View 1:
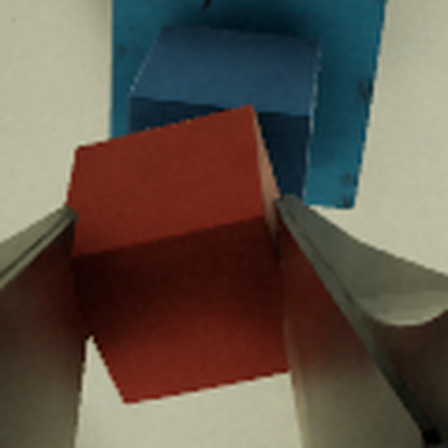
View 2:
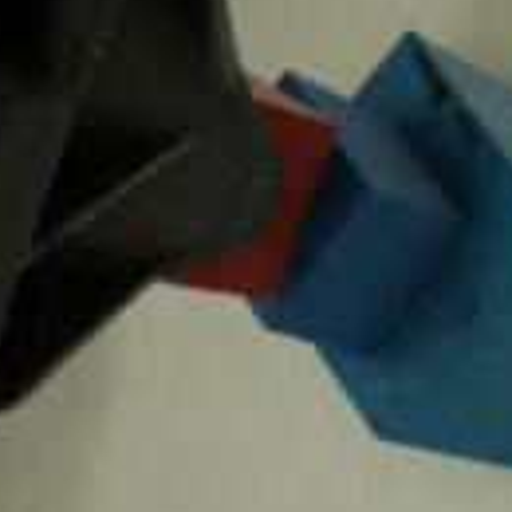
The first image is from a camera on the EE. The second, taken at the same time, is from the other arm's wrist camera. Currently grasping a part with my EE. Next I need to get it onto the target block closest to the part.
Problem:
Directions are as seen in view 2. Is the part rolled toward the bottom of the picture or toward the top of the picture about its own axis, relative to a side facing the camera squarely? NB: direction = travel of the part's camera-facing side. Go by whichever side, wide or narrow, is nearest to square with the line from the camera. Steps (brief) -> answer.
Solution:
Across its leading end, its midline runs from (209, 261) to (277, 88)
Square to the camera, that would run from (225, 268) to (261, 82)
So it's rolled about 14° toward the bottom of the picture
Answer: Down
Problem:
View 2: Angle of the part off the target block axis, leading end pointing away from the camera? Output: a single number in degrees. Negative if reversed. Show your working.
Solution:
Leading end at (242, 175)
10 mm back along its center line: (207, 166)
If it were straight, that would be at (202, 157)
The difference has a component of 6.8 px nearer to the camera
At about 4.39 px/mm, that's 6.8 / 4.39 = 1.5 mm
Its tail end leans asin(1.5 / 10) = 9° that way, so its leading end points further from the camera
Answer: +9
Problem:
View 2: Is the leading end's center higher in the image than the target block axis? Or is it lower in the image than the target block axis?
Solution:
Higher
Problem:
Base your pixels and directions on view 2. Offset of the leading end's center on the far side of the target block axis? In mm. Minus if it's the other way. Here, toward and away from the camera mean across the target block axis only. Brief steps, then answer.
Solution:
View 2: leading end at (242, 175), target block at (272, 196)
View 1: leading end at (188, 199), target block at (214, 184)
Let g be the gap along the axis, d the offset away from view 2's camera, and s the offset downward in view 2
s ≈ -1.3 mm
In view 2 it looks 5.7 mm out along the axis: 0.69 g + 0.72 d = 5.7
In view 1 it looks -3.3 mm across the axis (right is positive): -0.8 d + 0.59 s = -3.3
Solving: g = 5.0 mm, d = 3.2 mm
Answer: +3.2
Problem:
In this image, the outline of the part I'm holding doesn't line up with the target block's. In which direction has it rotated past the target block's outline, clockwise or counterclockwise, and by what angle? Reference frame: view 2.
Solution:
Counterclockwise, 18°.
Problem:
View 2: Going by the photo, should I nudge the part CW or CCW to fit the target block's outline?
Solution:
Nudge it 18° CW.
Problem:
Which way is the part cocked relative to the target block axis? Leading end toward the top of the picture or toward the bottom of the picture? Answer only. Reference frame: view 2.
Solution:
Up
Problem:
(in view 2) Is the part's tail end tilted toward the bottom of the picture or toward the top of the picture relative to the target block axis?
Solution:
Down
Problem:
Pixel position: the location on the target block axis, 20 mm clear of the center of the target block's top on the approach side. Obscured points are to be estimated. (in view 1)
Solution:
(193, 257)
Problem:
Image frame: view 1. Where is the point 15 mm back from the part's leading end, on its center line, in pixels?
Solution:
(188, 257)
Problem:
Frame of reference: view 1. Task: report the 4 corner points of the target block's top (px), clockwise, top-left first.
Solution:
(126, 94), (313, 116), (296, 265), (126, 243)
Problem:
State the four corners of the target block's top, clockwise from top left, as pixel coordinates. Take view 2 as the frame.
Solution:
(286, 66), (371, 188), (262, 331), (181, 204)
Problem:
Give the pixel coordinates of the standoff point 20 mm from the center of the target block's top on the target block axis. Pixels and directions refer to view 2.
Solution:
(190, 162)
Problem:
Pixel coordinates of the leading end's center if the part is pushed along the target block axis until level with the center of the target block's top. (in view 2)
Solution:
(262, 183)
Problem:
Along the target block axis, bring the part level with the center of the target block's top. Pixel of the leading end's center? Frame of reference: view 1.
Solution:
(193, 182)
